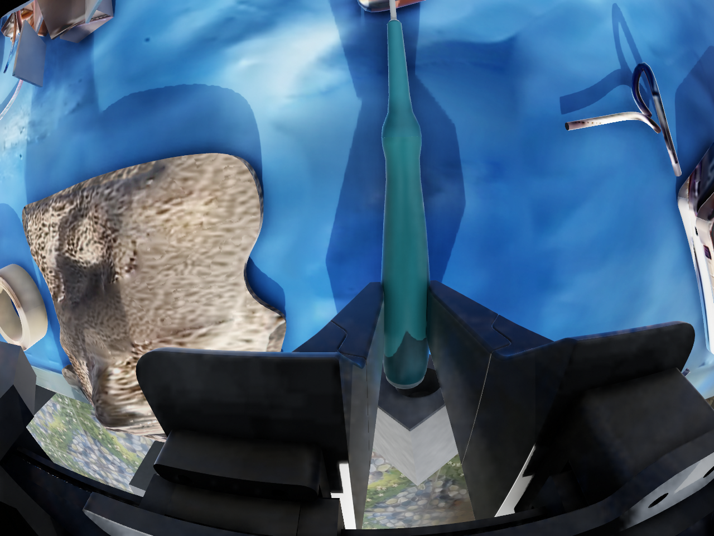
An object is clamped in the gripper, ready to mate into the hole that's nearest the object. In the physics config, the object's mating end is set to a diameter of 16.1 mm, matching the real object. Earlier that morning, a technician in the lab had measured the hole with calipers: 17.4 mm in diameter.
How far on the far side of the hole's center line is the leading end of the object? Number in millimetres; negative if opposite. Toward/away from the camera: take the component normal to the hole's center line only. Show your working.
Leading end at (405, 379), hole at (418, 381)
Gap along the axis ≈ 2.9 mm
Pushed straight in, it lands at (405, 386)
Its miss has a component of 2.4 px to the near side
Scale that way ≈ 1.71 px/mm
Offset = 2.4 / 1.71 = 1.4 mm
Final answer: -1.4

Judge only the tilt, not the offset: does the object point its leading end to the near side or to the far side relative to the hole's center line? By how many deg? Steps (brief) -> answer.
If it were straight, the object would be seen about 52° from end-on
It's seen about 51° from end-on
Its back end leans 52 - 51 = 1° to the near side, so its leading end points to the far side
Final answer: far side, 1°

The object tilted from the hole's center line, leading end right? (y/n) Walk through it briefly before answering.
Leading end at (405, 379)
50 mm back along its center line: (405, 244)
If it were straight, that would be at (384, 245)
The difference has a component of 21.0 px right
At about 3.38 px/mm, that's 21.0 / 3.38 = 6.2 mm
Its back end leans asin(6.2 / 50) = 7° that way, so its leading end points left
Final answer: no
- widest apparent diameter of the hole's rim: 48 px
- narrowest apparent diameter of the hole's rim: 30 px
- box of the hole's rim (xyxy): [395, 367, 442, 397]
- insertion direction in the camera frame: [0.18, 0.93, 0.32]
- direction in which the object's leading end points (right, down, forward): [0.06, 0.94, 0.34]
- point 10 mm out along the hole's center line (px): (416, 360)
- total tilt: 7°
